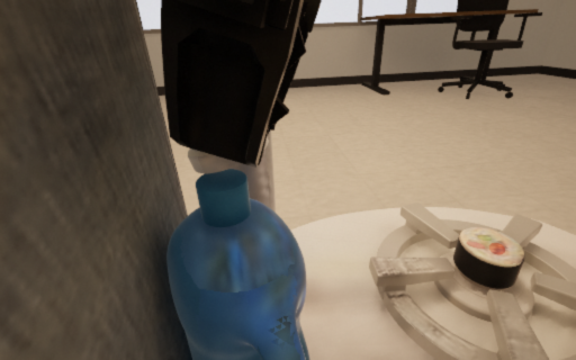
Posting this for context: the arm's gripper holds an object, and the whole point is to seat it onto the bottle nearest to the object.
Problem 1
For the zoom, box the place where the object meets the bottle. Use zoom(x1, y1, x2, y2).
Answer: zoom(160, 70, 300, 210)
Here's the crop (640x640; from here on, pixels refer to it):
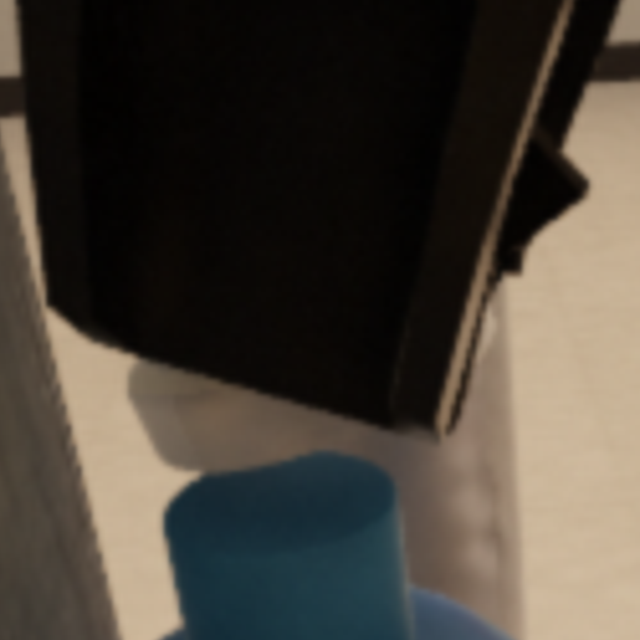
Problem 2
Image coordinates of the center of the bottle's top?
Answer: (280, 497)
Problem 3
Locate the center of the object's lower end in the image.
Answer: (329, 388)
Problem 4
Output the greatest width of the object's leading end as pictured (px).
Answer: 362
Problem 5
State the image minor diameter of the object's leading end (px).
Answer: 104
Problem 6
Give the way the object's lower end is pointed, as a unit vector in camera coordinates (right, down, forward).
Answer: [0.30, 0.86, 0.42]
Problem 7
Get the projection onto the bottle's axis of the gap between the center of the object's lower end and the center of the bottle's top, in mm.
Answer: 3.7
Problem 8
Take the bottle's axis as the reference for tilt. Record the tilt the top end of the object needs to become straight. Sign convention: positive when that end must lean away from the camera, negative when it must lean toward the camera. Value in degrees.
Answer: -5.0°
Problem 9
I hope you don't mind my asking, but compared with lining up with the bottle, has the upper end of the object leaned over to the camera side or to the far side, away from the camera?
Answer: Far side
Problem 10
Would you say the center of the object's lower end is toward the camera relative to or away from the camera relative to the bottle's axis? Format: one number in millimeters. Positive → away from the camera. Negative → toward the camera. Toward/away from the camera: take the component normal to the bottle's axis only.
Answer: 9.0
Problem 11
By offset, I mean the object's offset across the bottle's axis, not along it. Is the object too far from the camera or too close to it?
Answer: Too far from the camera, by 9.0 mm.
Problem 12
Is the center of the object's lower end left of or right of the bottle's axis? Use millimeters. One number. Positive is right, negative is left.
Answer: 4.3
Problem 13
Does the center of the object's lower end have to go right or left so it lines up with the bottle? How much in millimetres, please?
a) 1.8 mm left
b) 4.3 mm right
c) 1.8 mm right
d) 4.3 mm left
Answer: d
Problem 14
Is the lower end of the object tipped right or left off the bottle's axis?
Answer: right
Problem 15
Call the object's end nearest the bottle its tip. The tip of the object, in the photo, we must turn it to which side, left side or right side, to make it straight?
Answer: left
